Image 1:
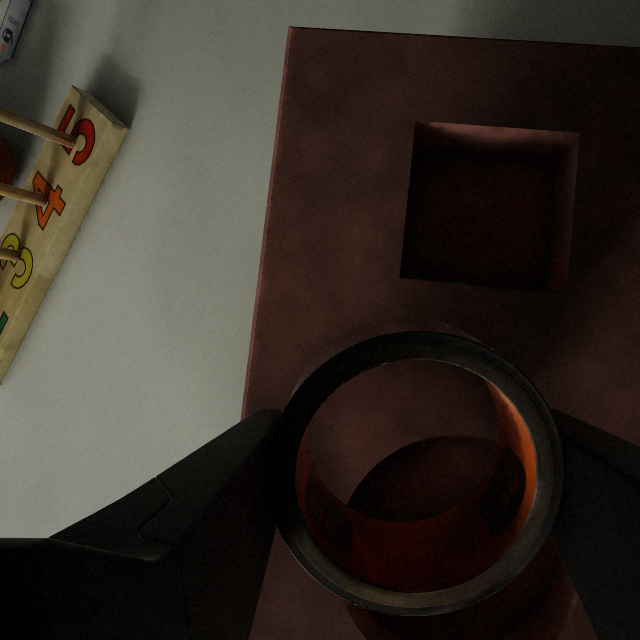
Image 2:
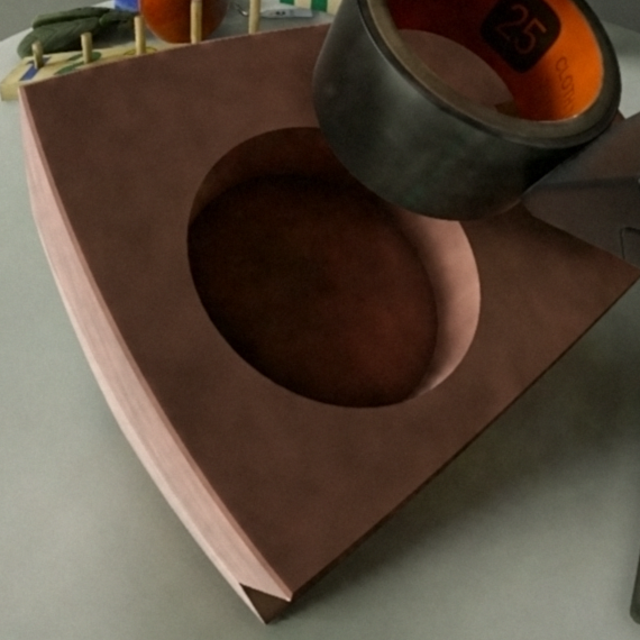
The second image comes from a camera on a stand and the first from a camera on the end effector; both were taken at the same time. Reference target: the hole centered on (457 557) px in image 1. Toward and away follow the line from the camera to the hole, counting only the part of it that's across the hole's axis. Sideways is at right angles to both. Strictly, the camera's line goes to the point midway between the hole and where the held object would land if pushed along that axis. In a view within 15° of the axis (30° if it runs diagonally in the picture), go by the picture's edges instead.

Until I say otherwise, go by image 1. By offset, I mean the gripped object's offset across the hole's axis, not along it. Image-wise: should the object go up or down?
Down
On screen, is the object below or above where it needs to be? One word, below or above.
above
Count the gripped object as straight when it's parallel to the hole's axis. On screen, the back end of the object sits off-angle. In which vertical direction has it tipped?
Down
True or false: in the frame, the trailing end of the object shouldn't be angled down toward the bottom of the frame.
True
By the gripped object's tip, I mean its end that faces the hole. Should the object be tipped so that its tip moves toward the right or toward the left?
Its tip should move toward the right.
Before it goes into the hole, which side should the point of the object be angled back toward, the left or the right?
It should be angled back toward the right.
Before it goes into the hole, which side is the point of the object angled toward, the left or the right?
It's angled toward the left.
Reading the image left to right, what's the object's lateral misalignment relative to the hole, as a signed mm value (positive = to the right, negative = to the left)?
-11.9 mm
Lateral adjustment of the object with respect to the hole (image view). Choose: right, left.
Right
